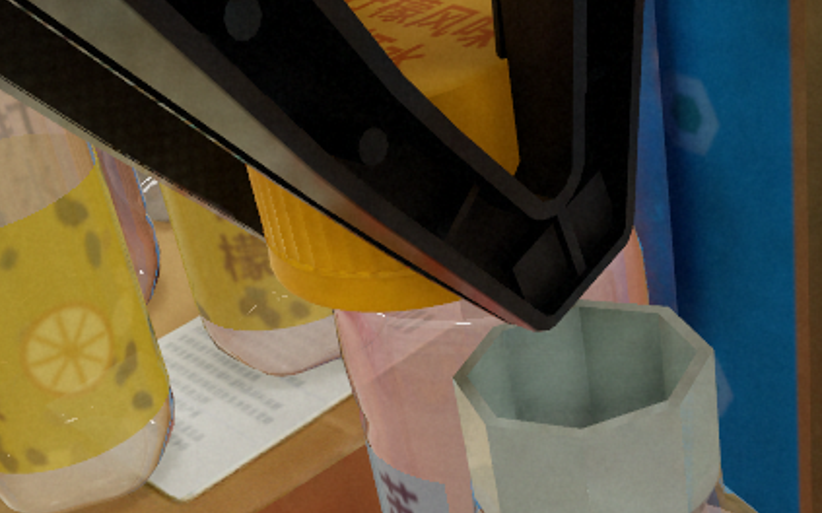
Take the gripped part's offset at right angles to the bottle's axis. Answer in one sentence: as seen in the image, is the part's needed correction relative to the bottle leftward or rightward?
Its needed correction is rightward.
